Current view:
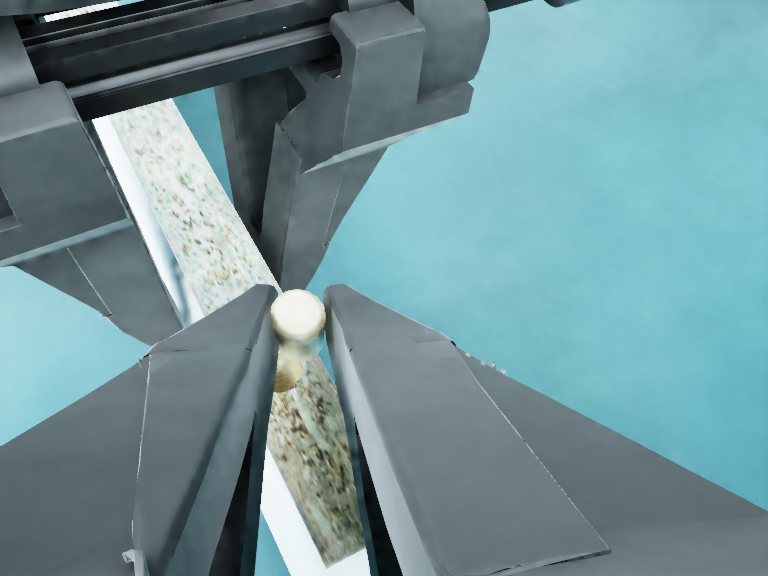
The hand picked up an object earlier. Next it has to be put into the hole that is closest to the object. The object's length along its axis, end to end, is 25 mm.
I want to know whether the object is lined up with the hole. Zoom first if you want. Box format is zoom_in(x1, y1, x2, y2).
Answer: zoom_in(120, 140, 380, 400)
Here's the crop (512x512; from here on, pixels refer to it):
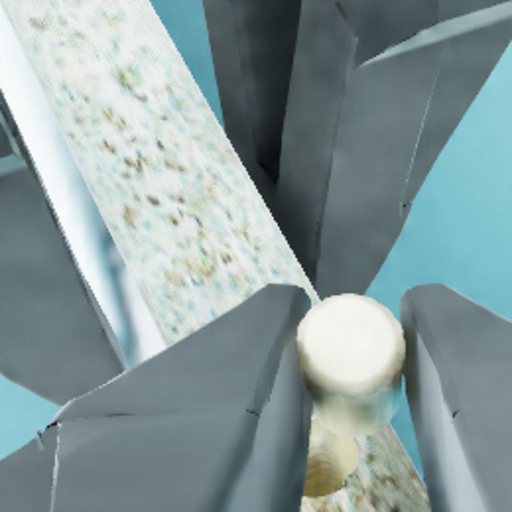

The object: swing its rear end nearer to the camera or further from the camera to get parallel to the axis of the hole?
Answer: Further

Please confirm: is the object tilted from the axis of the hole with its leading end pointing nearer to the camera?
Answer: No

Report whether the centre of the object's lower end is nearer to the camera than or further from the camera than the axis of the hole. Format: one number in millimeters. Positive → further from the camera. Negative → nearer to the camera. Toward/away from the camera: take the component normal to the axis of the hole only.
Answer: 0

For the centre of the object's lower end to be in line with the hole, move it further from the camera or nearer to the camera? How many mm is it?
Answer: 0 mm
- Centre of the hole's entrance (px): (316, 457)
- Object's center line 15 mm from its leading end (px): (351, 364)
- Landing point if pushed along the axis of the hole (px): (356, 449)
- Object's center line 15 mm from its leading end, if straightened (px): (350, 291)
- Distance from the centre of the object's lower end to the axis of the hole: 4 mm
